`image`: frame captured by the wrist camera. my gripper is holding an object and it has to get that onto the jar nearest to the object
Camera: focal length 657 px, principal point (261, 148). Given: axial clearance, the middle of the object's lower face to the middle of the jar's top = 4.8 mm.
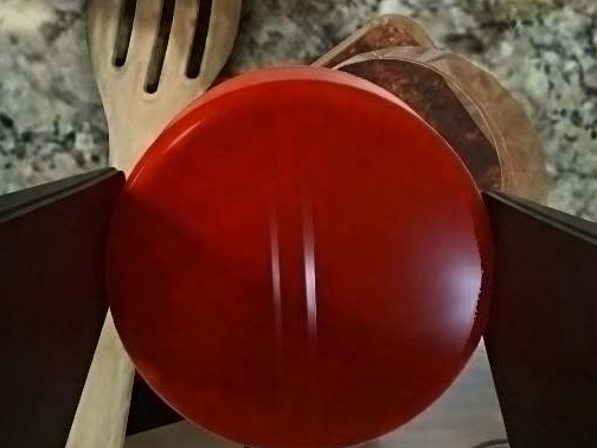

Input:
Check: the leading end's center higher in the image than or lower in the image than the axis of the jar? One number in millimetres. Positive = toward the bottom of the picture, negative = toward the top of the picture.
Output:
6.9
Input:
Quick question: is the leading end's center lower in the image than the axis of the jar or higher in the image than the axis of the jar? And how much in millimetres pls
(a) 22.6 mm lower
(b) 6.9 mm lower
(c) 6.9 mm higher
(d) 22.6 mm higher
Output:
b
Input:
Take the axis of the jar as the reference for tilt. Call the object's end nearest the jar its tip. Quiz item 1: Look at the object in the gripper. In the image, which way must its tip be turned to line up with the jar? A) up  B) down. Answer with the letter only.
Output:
B
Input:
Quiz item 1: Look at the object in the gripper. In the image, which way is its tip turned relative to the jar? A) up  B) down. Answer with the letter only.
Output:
A
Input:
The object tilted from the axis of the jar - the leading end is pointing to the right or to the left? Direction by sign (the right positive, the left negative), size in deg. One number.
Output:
0
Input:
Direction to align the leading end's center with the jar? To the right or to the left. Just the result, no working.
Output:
right
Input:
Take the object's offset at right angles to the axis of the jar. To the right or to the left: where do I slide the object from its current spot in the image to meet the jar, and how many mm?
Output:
To the right, 19.7 mm
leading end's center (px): (295, 232)
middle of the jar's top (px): (405, 189)
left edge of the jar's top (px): (260, 189)
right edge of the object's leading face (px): (462, 232)
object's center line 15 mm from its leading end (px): (297, 263)
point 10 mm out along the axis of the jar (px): (417, 196)
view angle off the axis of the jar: 12°
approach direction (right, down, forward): [0.03, -0.04, 1.00]
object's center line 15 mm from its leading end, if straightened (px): (297, 248)
